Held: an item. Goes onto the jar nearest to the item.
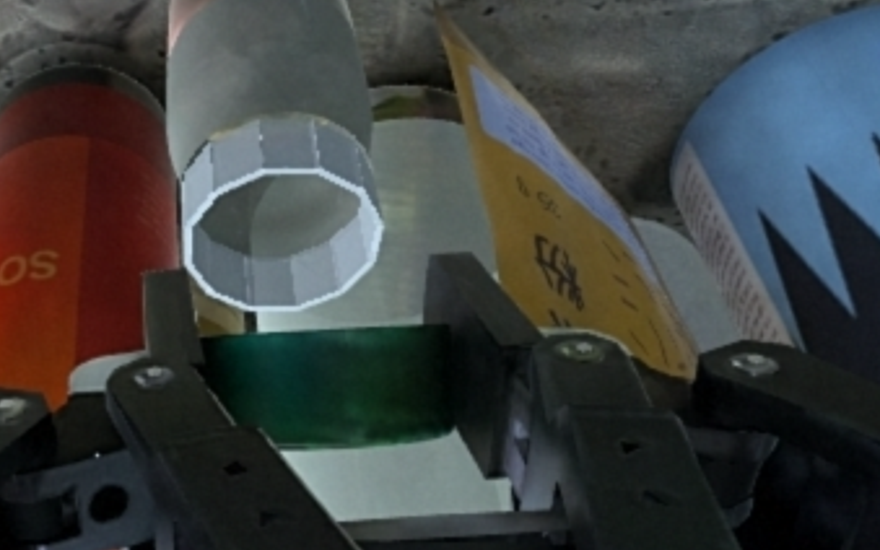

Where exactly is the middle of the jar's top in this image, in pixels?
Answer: (281, 245)
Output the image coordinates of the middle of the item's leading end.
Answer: (314, 326)
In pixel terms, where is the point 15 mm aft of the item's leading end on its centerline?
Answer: (320, 419)
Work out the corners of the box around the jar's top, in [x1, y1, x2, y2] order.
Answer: [183, 167, 382, 311]
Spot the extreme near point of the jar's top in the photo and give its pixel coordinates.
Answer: (271, 167)
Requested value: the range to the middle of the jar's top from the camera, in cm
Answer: 18.8 cm
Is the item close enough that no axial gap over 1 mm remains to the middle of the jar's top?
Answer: no
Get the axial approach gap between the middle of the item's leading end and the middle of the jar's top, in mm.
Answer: 27 mm
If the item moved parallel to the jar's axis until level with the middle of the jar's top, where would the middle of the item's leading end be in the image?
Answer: (298, 212)
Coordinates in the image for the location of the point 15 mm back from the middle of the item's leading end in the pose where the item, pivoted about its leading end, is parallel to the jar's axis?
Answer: (324, 400)
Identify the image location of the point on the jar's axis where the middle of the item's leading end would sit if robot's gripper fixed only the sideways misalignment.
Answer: (294, 358)
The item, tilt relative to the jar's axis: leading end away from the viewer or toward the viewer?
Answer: toward
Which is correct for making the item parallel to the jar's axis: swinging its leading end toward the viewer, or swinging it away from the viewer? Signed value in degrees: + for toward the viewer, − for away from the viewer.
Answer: -40
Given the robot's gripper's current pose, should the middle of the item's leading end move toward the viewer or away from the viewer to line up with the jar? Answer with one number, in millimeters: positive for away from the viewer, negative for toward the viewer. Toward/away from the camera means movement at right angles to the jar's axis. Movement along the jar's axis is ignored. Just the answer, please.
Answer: 7
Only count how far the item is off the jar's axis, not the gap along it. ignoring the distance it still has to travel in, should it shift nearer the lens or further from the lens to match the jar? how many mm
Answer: further from the lens, 7 mm
